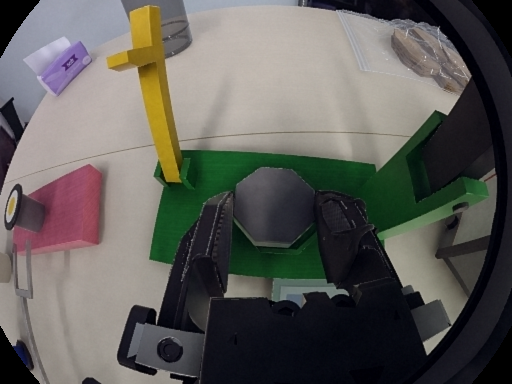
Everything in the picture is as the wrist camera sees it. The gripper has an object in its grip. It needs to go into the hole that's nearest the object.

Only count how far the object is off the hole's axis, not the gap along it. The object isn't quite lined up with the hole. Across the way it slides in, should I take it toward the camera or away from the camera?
away

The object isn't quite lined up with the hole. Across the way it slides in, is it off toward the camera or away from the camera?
toward

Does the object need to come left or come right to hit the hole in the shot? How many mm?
Right, 4.8 mm

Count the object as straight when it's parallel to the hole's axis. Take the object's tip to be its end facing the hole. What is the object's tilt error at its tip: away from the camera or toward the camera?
The tip is off by 5° toward the camera.
